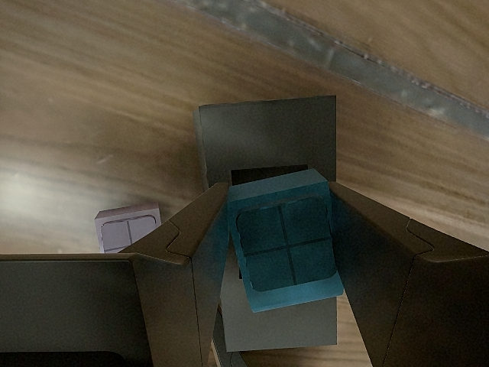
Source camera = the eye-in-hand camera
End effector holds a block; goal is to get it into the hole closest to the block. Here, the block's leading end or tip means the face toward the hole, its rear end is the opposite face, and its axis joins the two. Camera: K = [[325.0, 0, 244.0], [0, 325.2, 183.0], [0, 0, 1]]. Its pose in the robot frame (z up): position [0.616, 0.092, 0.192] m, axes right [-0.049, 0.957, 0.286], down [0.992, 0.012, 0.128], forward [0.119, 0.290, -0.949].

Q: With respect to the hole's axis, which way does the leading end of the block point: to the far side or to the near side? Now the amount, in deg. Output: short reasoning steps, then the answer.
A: If it were straight, the block would be seen about 26° from end-on
It's seen about 24° from end-on
Its rear end leans 26 - 24 = 2° to the near side, so its leading end points to the far side
So: far side, 2°

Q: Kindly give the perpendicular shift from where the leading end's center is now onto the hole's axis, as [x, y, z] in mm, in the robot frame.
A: [3.3, -0.8, -0.8]

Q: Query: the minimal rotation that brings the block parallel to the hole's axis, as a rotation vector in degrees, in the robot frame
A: [0, 2, 0]

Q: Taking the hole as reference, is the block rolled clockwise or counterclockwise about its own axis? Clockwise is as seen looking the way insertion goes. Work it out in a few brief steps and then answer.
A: Across its leading end, its midline runs from (241, 247) to (324, 230)
Matched to the hole, that would run from (240, 242) to (325, 235)
So it's rolled about 8° counterclockwise
So: counterclockwise

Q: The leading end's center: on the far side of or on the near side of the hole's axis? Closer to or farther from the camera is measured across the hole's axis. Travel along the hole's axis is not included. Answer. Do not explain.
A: near side

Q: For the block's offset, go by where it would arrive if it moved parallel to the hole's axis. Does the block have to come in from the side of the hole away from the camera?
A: No

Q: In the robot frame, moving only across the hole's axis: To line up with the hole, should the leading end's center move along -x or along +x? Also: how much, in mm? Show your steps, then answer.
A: Move right ≈ -1.9 mm, along [-0.29, 0.91, 0.31]
Move to the far side ≈ 2.9 mm, along [0.95, 0.32, -0.06]
x: -1.9 × -0.29 + 2.9 × 0.95 = 3.3 mm
So: +x, 3.3 mm

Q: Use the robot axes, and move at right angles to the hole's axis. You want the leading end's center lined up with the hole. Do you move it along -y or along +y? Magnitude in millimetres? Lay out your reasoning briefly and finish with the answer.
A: Move right ≈ -1.9 mm, along [-0.29, 0.91, 0.31]
Move to the far side ≈ 2.9 mm, along [0.95, 0.32, -0.06]
y: -1.9 × 0.91 + 2.9 × 0.32 = -0.8 mm
So: -y, 0.8 mm

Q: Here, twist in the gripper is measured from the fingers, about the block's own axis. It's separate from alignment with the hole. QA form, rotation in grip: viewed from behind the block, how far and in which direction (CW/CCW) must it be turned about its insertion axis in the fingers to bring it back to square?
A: 12° CW
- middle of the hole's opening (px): (274, 224)
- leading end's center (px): (282, 238)
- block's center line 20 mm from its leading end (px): (290, 264)
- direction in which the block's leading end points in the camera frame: [-0.01, -0.24, 0.97]
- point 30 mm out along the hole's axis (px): (281, 258)
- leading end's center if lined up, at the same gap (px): (279, 246)
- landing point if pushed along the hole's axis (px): (277, 217)
